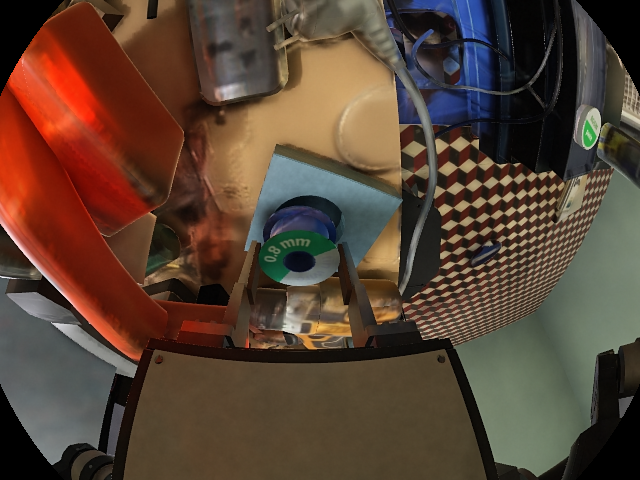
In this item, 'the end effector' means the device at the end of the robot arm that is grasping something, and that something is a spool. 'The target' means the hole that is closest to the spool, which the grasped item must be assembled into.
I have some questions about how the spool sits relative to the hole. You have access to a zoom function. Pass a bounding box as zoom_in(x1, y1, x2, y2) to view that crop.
zoom_in(230, 160, 390, 320)
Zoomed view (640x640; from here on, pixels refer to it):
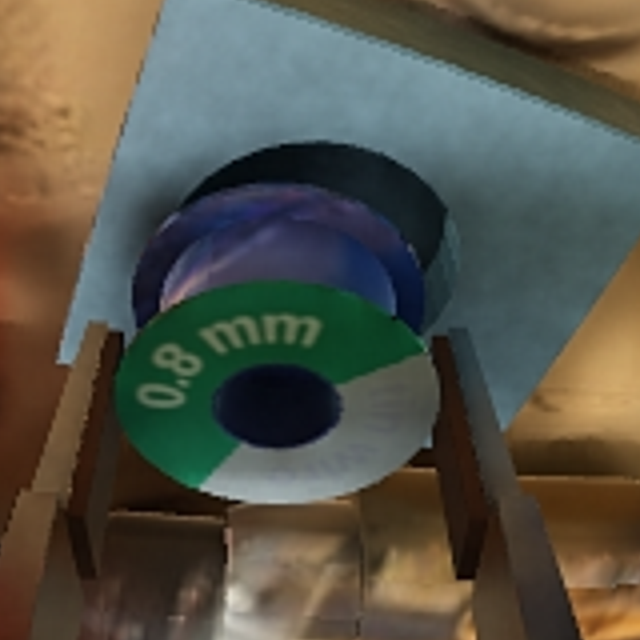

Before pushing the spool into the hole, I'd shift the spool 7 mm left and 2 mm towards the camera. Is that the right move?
No. That move goes the wrong way. Tilt the spool's tail end 3° towards the camera, pivoting on its leading end. Shift the spool 7 mm right and 2 mm towards the camera. Then slide it straight in.
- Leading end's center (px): (278, 302)
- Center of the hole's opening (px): (311, 271)
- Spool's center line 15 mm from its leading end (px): (277, 358)
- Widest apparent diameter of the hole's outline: 297 px
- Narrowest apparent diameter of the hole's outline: 235 px
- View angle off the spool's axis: 42°
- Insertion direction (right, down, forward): [-0.08, -0.65, 0.76]
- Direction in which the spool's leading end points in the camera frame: [-0.05, -0.69, 0.72]
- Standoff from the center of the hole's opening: 6 mm
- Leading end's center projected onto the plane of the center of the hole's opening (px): (277, 282)
